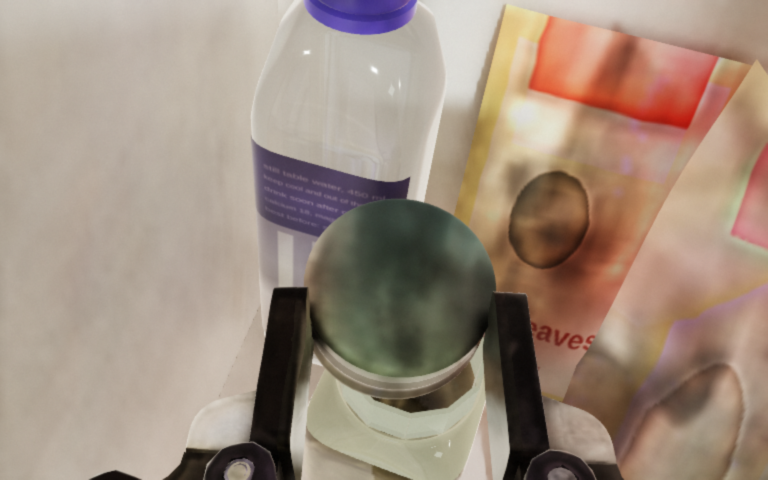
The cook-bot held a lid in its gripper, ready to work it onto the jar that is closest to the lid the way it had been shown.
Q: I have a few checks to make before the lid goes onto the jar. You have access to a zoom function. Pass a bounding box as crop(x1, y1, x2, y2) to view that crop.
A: crop(180, 90, 550, 460)
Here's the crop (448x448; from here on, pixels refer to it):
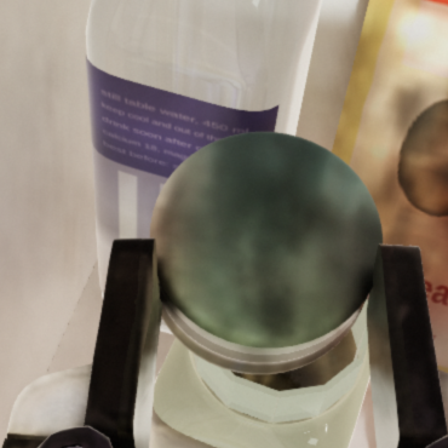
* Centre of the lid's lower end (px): (259, 264)
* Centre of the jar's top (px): (282, 312)
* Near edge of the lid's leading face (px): (236, 372)
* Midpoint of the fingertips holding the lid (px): (264, 273)
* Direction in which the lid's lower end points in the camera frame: [-0.06, 0.47, 0.88]
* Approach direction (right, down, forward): [-0.08, 0.63, 0.77]
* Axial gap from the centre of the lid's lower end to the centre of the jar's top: 14.9 mm
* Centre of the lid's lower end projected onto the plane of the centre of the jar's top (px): (252, 302)
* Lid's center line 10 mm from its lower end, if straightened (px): (264, 235)
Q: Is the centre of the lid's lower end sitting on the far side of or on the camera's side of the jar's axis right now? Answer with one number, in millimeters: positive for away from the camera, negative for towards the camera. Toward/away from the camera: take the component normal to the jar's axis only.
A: 0.8
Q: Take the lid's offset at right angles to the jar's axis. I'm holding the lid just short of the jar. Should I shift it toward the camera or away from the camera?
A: I should shift it toward the camera.
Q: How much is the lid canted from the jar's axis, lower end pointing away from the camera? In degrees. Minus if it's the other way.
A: 11
